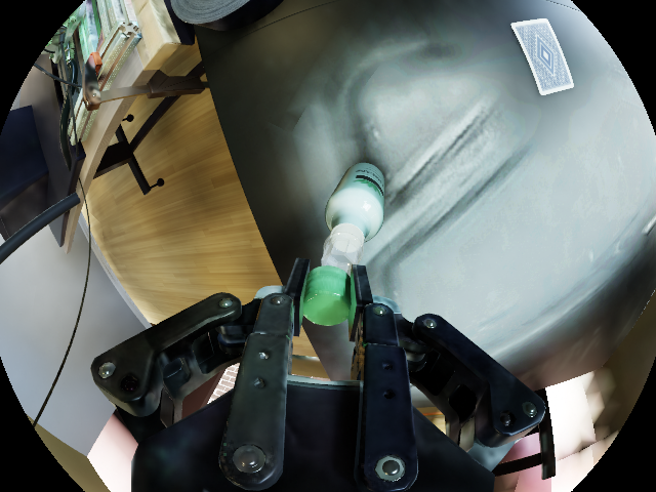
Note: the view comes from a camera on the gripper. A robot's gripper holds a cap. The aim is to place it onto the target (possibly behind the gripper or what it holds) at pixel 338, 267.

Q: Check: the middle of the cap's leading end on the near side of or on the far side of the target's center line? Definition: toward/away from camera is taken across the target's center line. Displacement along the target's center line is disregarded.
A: far side
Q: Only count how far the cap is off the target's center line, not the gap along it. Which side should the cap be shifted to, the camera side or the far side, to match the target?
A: The camera side, 3.3 mm.
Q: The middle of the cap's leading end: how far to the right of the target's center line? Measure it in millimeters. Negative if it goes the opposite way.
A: -2.4
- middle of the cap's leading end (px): [328, 283]
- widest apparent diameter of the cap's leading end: 47 px
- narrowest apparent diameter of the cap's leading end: 34 px
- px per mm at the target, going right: 1.8
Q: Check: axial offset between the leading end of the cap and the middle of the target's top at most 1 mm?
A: no
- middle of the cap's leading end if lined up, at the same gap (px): [333, 280]
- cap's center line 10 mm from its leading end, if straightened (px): [323, 296]
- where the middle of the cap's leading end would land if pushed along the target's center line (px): [332, 269]
